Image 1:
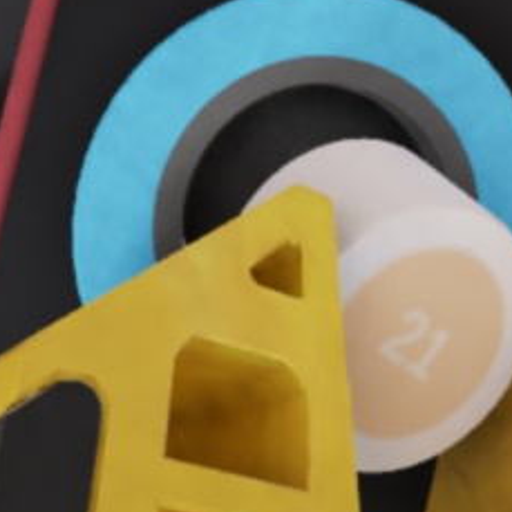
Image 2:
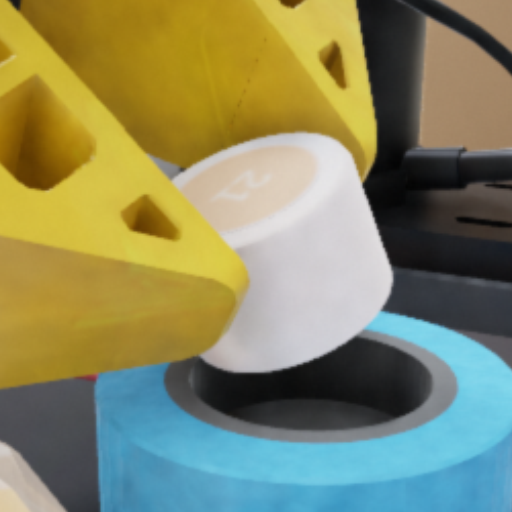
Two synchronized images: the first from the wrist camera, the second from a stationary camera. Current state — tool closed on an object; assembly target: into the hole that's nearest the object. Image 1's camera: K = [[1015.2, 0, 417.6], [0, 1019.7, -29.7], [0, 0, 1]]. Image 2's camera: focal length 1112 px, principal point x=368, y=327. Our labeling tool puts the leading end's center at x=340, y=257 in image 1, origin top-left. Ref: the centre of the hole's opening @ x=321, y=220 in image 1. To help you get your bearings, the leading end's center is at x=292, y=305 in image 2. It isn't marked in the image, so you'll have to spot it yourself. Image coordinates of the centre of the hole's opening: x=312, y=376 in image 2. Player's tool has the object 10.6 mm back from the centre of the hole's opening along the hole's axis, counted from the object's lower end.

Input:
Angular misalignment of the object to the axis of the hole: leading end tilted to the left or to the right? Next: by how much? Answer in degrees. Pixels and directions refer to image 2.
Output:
right, 20°
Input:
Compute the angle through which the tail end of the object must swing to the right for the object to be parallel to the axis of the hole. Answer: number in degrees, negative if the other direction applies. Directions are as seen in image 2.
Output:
20
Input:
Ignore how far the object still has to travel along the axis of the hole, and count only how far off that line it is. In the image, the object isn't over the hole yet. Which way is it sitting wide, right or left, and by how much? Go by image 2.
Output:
Left, 3 mm
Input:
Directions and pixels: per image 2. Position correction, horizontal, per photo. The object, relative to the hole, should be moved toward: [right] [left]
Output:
Right
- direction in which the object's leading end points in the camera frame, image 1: [-0.47, -0.20, 0.86]
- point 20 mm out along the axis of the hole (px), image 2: x=316, y=237
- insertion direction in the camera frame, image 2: [-0.05, 0.93, 0.36]
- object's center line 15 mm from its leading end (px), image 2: x=253, y=212
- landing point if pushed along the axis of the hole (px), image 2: x=290, y=377
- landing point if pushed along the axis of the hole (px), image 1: x=328, y=244
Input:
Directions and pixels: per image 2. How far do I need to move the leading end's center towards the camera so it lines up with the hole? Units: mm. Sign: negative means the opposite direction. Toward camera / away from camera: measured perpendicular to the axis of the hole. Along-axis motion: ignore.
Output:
0
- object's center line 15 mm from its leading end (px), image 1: x=400, y=324
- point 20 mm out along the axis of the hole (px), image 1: x=346, y=242
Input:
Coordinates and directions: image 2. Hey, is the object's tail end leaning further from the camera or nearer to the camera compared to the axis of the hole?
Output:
nearer
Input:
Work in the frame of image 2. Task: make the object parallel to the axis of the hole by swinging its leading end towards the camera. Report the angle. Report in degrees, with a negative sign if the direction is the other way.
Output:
15
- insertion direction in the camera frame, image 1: [-0.22, 0.13, 0.97]
